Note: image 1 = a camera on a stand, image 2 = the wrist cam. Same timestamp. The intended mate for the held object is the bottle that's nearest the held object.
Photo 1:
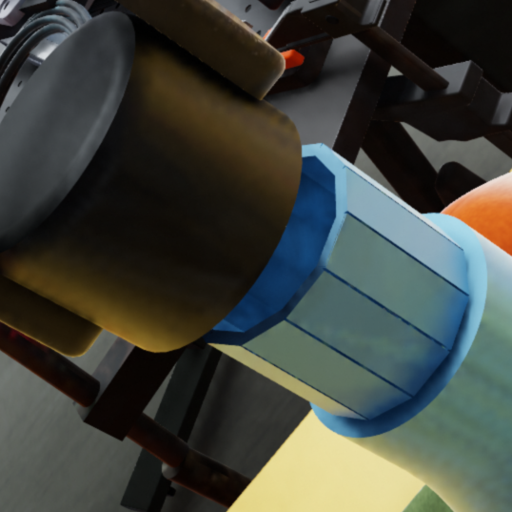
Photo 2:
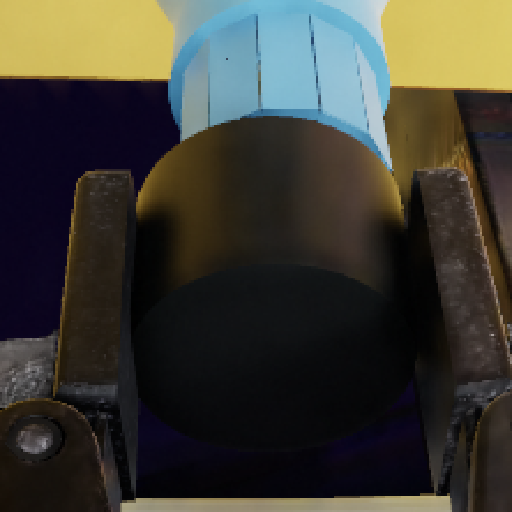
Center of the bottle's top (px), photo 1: [264, 241]
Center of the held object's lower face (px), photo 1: [207, 226]
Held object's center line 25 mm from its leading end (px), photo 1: [61, 136]
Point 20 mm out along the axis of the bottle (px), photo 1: [154, 171]
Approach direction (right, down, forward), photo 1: [0.72, 0.48, 0.49]
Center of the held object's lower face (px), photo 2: [268, 222]
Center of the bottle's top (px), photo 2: [285, 195]
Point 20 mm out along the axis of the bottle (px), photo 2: [292, 293]
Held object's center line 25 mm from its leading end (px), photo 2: [274, 357]
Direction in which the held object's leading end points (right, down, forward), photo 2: [-0.08, -0.62, 0.78]
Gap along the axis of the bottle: 7.6 mm
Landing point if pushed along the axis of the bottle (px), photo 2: [266, 186]
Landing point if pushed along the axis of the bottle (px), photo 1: [248, 252]
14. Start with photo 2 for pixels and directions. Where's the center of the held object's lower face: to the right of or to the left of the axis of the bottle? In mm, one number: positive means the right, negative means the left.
-2.7
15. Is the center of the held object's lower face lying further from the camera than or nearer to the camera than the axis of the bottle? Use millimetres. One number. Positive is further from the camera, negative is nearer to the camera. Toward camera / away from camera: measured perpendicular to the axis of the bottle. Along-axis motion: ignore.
-1.9
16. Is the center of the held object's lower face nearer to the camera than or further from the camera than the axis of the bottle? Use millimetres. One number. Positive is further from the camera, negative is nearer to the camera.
-1.9
